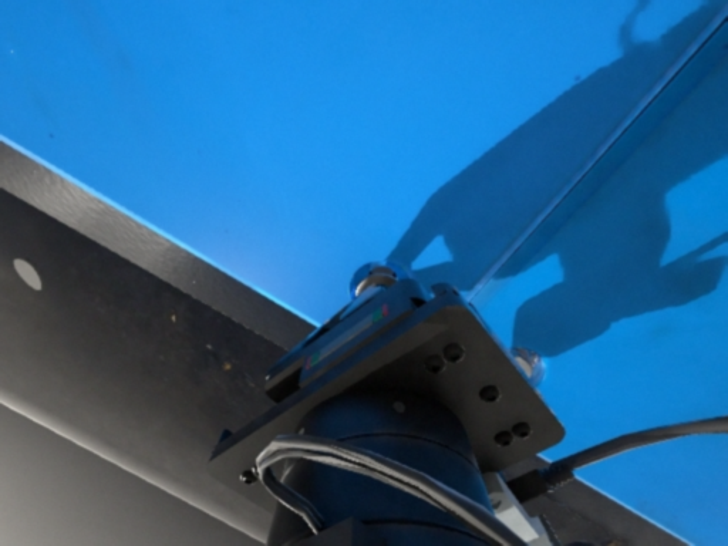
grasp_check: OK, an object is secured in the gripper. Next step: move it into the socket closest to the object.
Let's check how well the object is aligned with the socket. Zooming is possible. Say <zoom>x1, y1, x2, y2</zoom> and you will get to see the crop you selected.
<zoom>330, 220, 480, 370</zoom>
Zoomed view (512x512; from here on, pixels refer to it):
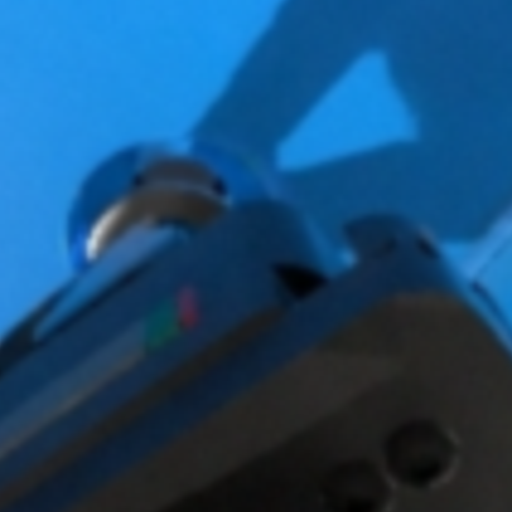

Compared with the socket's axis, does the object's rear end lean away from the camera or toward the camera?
Away

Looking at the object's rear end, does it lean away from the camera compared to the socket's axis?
Yes

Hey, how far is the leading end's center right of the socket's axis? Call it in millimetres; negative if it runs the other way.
0.1

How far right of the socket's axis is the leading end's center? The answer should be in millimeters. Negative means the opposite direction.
0.1
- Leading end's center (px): (171,252)
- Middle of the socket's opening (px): (173,240)
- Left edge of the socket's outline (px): (67,225)
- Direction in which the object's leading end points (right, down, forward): [0.09, -0.50, 0.86]
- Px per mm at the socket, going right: 5.3
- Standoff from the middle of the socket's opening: 5.9 mm
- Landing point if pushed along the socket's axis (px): (173,238)
